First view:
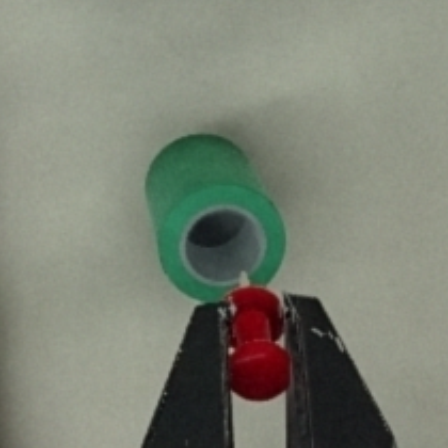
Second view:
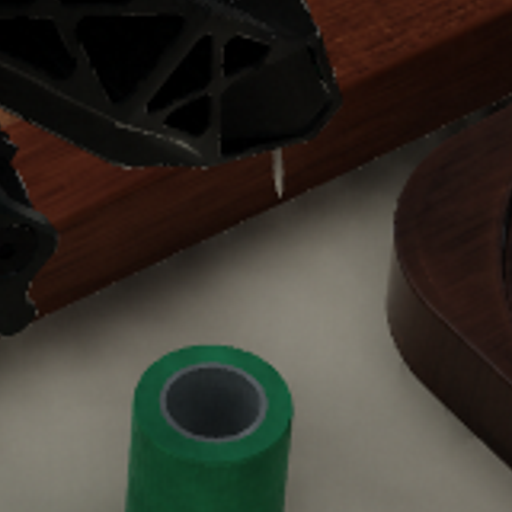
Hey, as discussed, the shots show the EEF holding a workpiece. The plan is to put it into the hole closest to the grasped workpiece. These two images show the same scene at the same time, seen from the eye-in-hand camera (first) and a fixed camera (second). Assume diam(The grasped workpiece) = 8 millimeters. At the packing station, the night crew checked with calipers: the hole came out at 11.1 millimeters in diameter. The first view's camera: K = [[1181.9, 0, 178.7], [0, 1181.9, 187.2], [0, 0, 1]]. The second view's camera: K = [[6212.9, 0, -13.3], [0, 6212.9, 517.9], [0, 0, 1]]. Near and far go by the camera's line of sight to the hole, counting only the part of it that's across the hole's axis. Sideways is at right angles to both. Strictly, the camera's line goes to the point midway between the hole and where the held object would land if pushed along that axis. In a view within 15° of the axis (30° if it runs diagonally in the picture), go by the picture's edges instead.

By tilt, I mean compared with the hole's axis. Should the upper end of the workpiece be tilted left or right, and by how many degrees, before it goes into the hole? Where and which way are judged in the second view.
Right, 6 degrees

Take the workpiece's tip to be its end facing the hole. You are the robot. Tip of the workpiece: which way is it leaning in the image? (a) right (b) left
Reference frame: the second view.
a

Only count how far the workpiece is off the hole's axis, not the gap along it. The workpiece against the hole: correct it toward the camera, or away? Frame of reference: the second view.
toward the camera

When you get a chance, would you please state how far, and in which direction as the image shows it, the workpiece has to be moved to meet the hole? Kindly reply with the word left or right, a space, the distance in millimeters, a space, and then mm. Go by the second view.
left 6 mm

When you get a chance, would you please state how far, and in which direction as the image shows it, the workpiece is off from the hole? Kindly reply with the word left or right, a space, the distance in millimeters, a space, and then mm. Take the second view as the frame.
right 6 mm

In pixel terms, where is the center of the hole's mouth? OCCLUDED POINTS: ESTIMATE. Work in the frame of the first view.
(223, 245)

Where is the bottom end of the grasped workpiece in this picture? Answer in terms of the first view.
(242, 270)

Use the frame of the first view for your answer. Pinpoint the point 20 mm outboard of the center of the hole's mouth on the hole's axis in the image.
(243, 299)

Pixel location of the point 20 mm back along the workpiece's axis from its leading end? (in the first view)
(256, 356)

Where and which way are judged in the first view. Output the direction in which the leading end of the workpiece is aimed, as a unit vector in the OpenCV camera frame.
[-0.02, -0.38, 0.92]

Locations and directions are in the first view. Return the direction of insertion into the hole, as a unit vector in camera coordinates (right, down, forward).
[-0.10, -0.30, 0.95]

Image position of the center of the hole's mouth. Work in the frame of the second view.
(213, 402)

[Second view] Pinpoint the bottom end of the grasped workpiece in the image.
(280, 196)

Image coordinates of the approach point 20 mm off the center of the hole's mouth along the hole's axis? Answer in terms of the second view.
(223, 284)

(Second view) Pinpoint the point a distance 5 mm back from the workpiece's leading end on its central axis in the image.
(278, 165)

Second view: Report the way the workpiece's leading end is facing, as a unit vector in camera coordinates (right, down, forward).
[0.08, 0.67, 0.73]

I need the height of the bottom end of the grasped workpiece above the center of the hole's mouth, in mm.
29 mm

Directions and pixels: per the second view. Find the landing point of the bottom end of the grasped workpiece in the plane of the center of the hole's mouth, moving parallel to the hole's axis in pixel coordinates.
(263, 371)

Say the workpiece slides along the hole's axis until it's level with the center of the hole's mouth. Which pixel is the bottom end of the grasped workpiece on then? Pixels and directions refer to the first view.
(211, 195)

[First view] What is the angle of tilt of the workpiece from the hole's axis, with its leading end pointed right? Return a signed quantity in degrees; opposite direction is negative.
6

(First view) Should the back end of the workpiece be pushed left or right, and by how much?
Right, 6°
